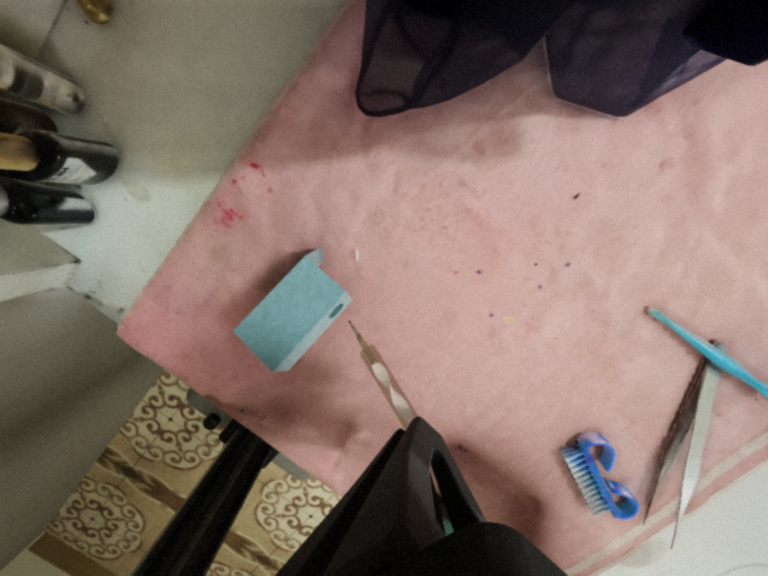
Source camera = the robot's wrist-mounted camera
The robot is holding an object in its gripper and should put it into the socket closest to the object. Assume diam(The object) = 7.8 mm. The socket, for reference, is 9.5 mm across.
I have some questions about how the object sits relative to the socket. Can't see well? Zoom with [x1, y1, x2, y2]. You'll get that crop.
[310, 290, 410, 390]
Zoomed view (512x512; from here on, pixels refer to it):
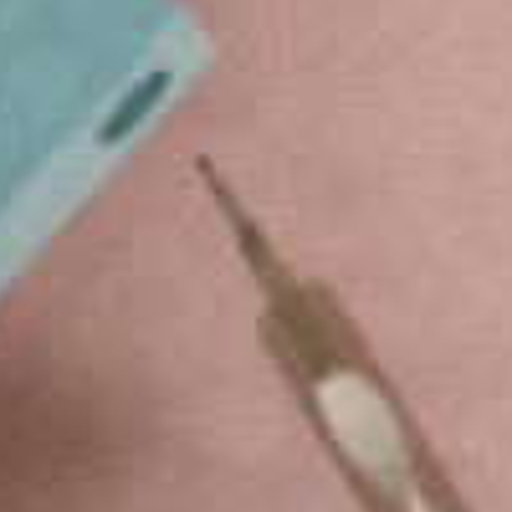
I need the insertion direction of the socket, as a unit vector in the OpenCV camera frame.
[-0.74, -0.63, 0.21]
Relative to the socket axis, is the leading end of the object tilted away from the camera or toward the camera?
away
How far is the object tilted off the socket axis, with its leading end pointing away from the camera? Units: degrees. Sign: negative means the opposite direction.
11
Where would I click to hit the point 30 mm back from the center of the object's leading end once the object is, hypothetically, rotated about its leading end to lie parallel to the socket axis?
(438, 374)
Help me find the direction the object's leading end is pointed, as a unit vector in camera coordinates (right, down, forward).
[-0.53, -0.74, 0.41]
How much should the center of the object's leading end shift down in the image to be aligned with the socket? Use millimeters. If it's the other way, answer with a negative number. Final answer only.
0.7
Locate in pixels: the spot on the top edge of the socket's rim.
(168, 70)
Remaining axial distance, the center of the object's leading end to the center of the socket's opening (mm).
8.1 mm
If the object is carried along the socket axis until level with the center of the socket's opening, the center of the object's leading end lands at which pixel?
(139, 101)
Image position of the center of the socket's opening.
(134, 107)
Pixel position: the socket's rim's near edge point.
(124, 98)
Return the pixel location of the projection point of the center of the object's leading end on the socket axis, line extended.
(195, 162)
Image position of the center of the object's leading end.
(199, 157)
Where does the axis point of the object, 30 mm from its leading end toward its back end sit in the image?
(366, 428)
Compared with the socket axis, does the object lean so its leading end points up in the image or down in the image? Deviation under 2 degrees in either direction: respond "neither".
up
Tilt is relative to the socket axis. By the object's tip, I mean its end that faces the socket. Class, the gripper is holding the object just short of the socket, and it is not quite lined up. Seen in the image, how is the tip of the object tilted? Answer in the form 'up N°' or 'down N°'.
up 15°
